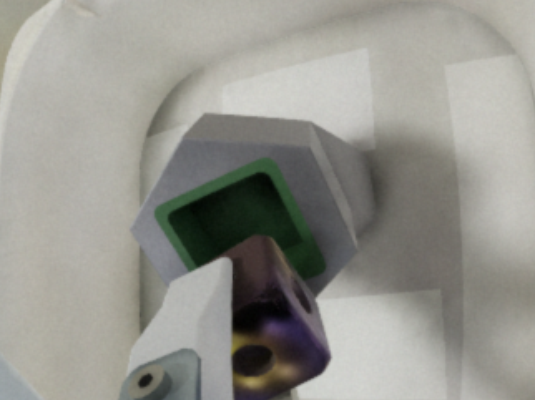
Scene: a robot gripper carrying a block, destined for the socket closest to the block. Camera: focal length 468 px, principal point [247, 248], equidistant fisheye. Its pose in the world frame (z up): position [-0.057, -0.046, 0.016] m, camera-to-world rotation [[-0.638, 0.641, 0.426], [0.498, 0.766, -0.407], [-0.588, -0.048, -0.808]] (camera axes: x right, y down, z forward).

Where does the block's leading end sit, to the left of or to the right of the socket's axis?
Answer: Right
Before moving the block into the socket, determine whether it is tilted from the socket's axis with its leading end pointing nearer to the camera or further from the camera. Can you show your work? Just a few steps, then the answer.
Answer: If it were straight, the block would be seen about 35° from end-on
It's seen about 34° from end-on
Its back end leans 35 - 34 = 1° nearer to the camera, so its leading end points further from the camera
Final answer: Further
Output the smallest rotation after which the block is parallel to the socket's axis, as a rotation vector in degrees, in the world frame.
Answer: [7, 4, -4]
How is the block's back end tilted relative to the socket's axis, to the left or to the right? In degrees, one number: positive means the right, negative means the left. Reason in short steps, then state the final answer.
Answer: Leading end at [248, 290]
30 mm back along its center line: [252, 351]
If it were straight, that would be at [235, 350]
The difference has a component of 17.1 px to the right
At about 3.64 px/mm, that's 17.1 / 3.64 = 4.7 mm
Its back end leans asin(4.7 / 30) = 9° that way, so its leading end points to the left
Final answer: 9
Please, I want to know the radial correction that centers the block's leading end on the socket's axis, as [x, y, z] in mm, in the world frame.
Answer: [-7.3, -8.3, 7.5]
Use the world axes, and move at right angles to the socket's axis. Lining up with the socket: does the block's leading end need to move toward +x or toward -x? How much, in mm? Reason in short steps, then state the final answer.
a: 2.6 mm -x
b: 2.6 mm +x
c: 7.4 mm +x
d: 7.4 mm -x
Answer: Move to the right ≈ -6.5 mm, along [-0.46, 0.67, -0.58]
Move further from the camera ≈ -11.7 mm, along [0.89, 0.33, -0.32]
x: -6.5 × -0.46 + -11.7 × 0.89 = -7.4 mm
Final answer: d
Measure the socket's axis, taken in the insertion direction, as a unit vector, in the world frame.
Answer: [-0.02, -0.66, -0.75]
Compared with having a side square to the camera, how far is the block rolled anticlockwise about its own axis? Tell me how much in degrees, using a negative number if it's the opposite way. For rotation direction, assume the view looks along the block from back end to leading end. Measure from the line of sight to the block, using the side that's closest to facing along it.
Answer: 30
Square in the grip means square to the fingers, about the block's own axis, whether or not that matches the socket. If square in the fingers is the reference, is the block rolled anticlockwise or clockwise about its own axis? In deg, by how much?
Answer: 6 degrees anticlockwise
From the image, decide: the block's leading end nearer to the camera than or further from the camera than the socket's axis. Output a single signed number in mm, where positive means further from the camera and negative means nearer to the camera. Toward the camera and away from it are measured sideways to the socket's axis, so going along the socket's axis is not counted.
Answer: 11.7
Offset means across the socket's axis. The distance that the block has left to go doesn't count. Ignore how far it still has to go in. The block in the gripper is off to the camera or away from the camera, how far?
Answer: Away from the camera, 11.7 mm.
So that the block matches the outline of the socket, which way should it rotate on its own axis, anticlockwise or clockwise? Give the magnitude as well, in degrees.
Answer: 6 degrees clockwise
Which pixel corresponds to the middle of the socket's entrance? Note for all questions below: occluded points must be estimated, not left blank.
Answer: [240, 240]
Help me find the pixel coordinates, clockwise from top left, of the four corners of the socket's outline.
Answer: [164, 214], [266, 168], [315, 266], [218, 301]
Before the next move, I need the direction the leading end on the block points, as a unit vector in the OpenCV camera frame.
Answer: [-0.04, -0.49, 0.87]
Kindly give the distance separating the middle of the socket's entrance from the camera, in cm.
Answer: 15.5 cm
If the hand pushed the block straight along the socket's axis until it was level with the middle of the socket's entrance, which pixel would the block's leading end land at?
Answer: [251, 273]
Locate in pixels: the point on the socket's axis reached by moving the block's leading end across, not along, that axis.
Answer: [235, 255]
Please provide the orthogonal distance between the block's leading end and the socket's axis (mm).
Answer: 13.4
